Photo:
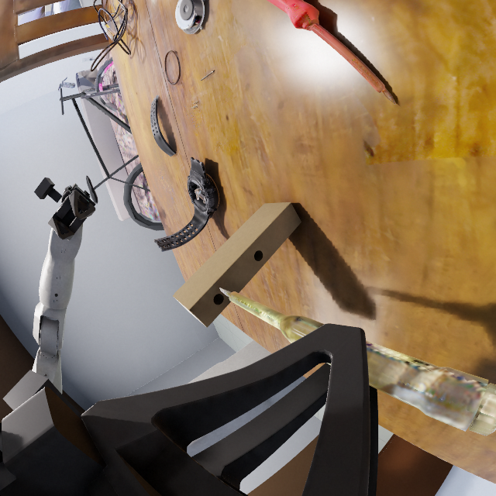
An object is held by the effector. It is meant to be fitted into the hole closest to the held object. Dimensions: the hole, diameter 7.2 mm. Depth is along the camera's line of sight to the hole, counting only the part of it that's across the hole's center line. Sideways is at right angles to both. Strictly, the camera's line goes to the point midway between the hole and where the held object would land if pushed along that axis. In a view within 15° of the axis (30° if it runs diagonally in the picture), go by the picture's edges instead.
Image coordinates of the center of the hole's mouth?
(218, 299)
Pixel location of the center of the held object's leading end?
(220, 289)
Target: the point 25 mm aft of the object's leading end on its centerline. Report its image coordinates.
(242, 301)
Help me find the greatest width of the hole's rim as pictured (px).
12
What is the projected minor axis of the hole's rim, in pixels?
10
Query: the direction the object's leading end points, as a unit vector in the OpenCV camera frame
[-0.55, -0.11, 0.83]
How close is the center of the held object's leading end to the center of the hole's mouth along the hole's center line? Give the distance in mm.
3 mm
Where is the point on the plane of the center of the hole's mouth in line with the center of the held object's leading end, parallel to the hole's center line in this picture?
(218, 288)
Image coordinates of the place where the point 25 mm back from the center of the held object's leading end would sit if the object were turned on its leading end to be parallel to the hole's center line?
(243, 301)
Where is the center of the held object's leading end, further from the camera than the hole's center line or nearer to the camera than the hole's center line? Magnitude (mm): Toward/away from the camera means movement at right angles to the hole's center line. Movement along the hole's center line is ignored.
4 mm nearer
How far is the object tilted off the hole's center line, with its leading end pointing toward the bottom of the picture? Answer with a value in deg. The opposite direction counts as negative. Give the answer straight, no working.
-1
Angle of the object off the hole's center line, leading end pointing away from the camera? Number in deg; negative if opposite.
0
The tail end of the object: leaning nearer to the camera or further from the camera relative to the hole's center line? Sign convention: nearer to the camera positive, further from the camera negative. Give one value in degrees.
0
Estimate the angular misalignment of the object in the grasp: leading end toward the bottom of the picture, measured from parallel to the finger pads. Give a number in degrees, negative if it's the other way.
0
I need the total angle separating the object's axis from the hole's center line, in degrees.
1
